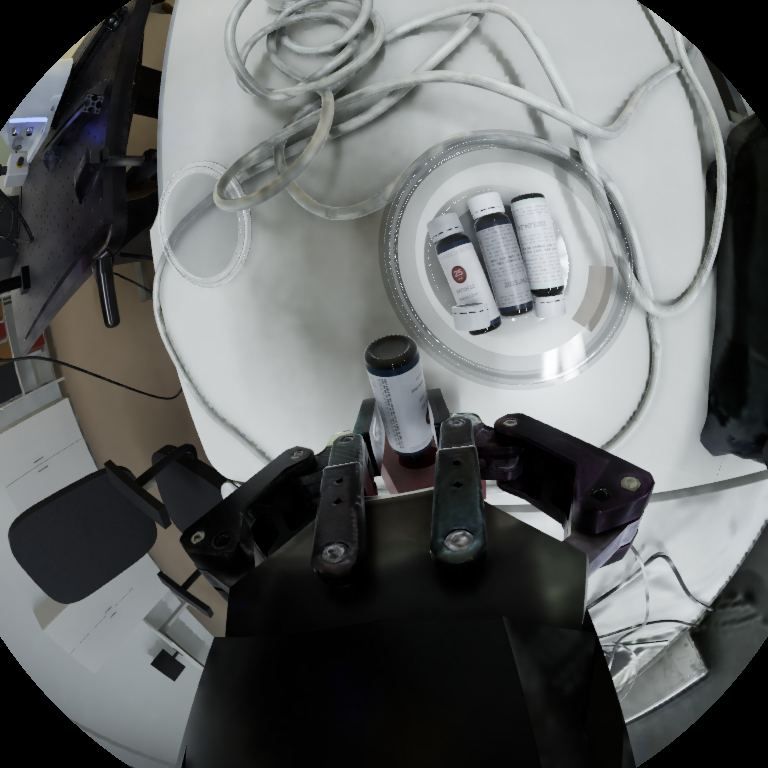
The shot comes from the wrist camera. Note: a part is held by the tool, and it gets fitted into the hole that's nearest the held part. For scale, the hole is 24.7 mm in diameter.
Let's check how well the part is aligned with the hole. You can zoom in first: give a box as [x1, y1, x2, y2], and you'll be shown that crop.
[310, 310, 540, 540]
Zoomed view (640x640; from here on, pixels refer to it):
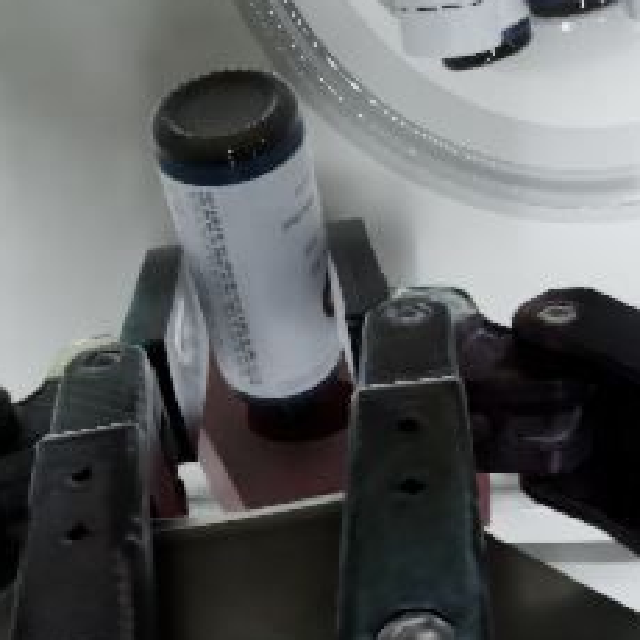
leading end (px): (289, 392)
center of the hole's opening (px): (304, 408)
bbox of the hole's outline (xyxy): [245, 377, 364, 443]
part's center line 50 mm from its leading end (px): (245, 204)
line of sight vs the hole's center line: 58°
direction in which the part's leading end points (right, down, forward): [0.21, 0.76, 0.61]
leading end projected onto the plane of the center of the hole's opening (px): (292, 411)
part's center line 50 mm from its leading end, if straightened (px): (246, 158)

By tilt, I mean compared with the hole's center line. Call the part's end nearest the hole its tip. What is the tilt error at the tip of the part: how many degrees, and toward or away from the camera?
20° away from the camera

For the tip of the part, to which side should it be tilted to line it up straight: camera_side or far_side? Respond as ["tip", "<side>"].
["tip", "camera_side"]
